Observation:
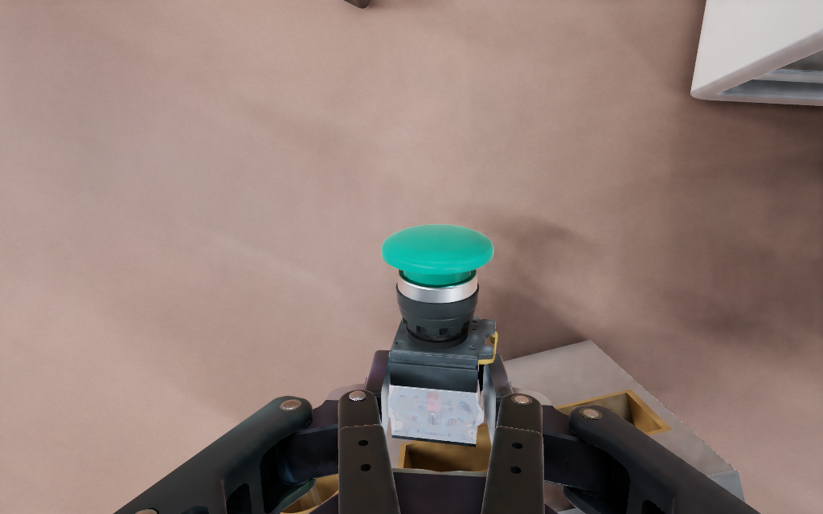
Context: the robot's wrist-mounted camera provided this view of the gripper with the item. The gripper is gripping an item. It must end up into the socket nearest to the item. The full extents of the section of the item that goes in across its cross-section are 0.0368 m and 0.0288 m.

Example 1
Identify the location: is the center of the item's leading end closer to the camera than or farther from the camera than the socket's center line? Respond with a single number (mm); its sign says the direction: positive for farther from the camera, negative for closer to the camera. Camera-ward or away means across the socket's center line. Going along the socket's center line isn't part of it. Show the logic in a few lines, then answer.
Leading end at [437, 418], socket at [448, 454]
Gap along the axis ≈ 14.8 mm
Pushed straight in, it lands at [446, 451]
Its miss has a component of 3.9 px farther from the camera
Scale that way ≈ 1.34 px/mm
Offset = 3.9 / 1.34 = 2.9 mm
Answer: 2.9
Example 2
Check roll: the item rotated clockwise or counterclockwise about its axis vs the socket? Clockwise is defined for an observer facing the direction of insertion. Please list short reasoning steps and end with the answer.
Across its leading end, its midline runs from [399, 414] to [476, 422]
Matched to the socket, that would run from [398, 418] to [476, 418]
So it's rolled about 9° clockwise
Answer: Clockwise
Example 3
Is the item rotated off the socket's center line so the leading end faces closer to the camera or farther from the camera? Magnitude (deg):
Farther, 17 degrees
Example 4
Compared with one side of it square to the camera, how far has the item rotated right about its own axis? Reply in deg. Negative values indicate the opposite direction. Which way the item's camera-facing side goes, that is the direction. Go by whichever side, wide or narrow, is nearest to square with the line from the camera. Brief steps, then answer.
Across its leading end, its midline runs from [399, 414] to [476, 422]
Square to the camera, that would run from [398, 417] to [476, 419]
So it's rolled about 6° left
Answer: -6
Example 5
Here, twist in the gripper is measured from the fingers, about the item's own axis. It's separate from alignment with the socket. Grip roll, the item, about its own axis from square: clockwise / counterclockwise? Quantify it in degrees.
Clockwise, 7 degrees
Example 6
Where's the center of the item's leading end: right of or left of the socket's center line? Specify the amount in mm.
Left, 0.2 mm
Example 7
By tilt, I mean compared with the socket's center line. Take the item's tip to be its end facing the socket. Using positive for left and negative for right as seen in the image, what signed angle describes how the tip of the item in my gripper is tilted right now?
13°
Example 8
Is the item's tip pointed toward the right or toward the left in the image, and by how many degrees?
Toward the left, 13°
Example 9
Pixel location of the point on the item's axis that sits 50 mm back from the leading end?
[437, 311]
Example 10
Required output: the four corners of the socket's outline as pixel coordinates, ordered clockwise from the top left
[406, 445], [489, 425], [499, 466], [400, 488]
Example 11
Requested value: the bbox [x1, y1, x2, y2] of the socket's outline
[400, 425, 499, 488]
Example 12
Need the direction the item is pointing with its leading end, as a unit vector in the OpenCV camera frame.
[0.02, 0.93, 0.38]
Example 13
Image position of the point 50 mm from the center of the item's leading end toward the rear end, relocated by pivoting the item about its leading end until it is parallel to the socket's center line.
[403, 303]
